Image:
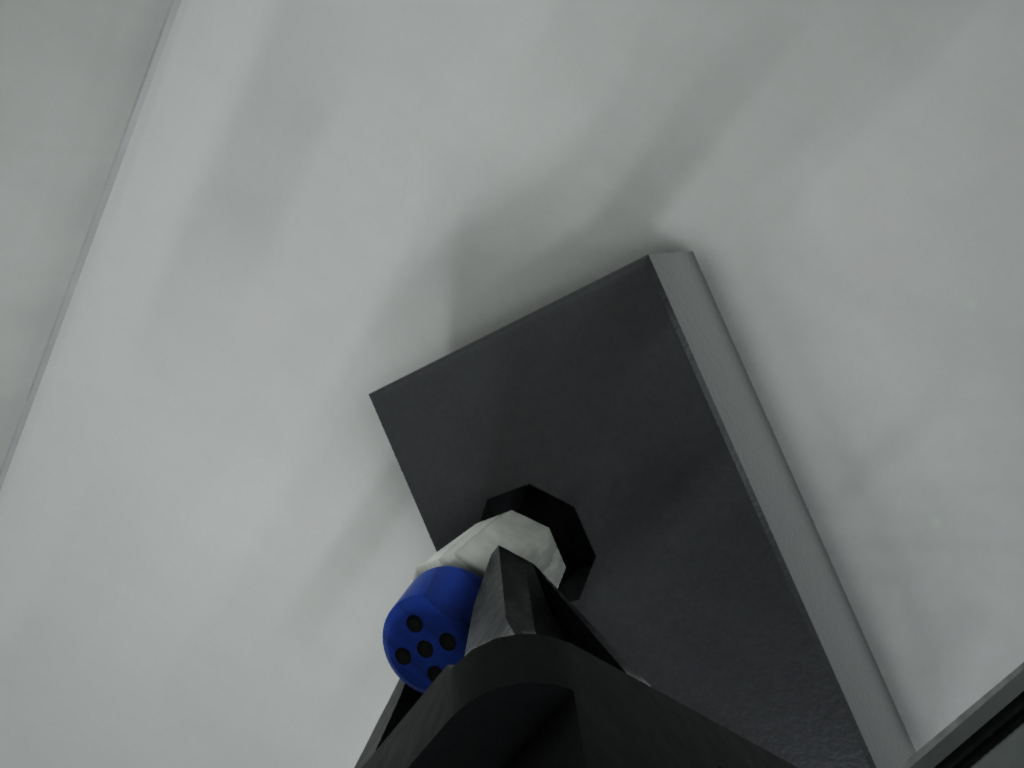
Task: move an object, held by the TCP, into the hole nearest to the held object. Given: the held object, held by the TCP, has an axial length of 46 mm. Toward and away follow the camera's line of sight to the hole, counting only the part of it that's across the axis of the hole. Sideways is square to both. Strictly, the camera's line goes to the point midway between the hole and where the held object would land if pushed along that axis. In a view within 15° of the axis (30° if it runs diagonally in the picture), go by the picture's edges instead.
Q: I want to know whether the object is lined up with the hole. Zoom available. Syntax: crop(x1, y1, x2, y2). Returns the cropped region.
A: crop(320, 310, 730, 720)
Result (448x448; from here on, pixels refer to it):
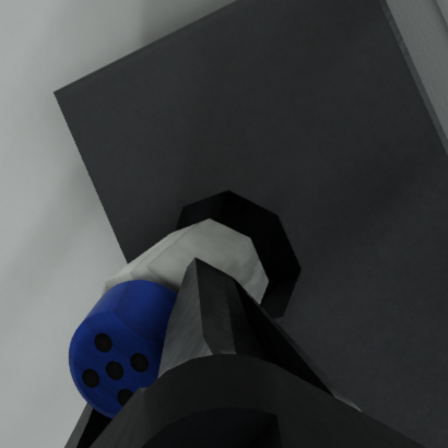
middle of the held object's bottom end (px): (214, 274)
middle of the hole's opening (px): (232, 260)
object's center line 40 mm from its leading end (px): (131, 354)
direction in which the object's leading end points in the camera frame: [0.33, -0.10, 0.94]
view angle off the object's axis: 27°
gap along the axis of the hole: 4.0 mm
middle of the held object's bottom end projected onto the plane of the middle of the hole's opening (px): (222, 266)
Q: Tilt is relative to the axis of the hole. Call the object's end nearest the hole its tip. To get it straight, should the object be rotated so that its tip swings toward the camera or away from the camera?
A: Toward the camera
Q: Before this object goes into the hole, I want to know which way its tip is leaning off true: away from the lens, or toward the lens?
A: Away from the lens
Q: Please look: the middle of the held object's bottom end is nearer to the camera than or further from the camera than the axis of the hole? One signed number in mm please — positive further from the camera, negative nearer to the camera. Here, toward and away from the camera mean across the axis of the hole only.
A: +2.8
